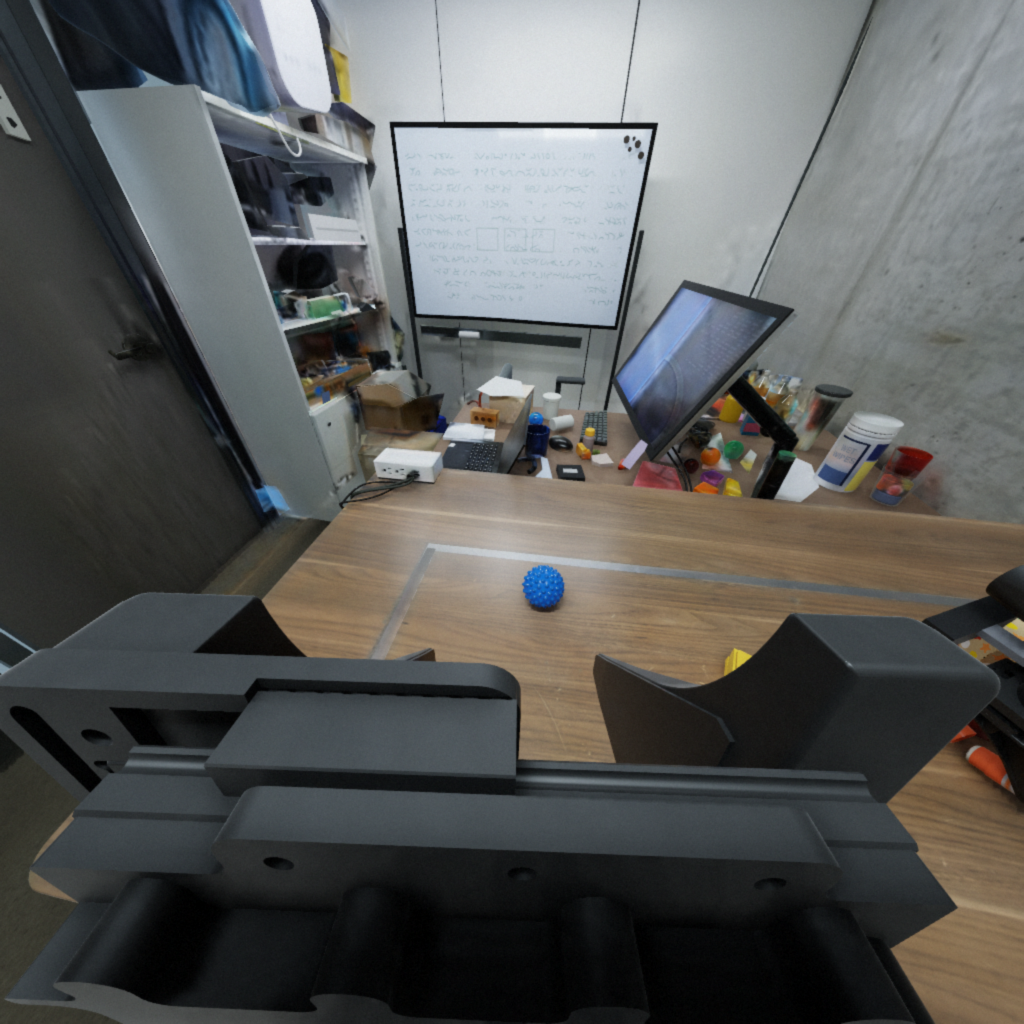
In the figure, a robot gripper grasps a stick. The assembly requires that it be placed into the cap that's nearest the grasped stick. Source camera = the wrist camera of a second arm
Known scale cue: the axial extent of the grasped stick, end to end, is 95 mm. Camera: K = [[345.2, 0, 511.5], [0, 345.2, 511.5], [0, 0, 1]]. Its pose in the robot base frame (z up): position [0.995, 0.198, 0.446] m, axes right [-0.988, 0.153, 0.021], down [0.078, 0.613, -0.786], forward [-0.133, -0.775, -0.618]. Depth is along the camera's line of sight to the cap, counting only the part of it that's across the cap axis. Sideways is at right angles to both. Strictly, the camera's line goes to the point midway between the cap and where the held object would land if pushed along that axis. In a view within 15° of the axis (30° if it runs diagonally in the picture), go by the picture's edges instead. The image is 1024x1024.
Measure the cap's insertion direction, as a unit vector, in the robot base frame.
[0.00, -1.00, 0.00]
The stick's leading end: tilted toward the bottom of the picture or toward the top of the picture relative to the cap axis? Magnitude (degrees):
down, 19°
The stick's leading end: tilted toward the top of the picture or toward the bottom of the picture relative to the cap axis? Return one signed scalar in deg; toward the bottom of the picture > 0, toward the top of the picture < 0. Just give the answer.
19
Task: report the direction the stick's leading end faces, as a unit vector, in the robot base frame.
[0.05, -0.92, -0.38]
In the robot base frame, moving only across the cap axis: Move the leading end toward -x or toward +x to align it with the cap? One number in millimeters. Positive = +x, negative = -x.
-0.7
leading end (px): (972, 752)
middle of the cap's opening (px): (963, 738)
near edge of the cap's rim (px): (962, 737)
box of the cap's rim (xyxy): [951, 733, 975, 742]
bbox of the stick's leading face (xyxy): [964, 744, 979, 759]
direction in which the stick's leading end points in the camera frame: [-0.20, -0.26, 0.94]
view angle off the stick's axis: 74°
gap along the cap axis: 12.4 mm
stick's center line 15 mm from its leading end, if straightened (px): (988, 768)
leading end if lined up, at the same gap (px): (976, 750)
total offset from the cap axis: 4.6 mm
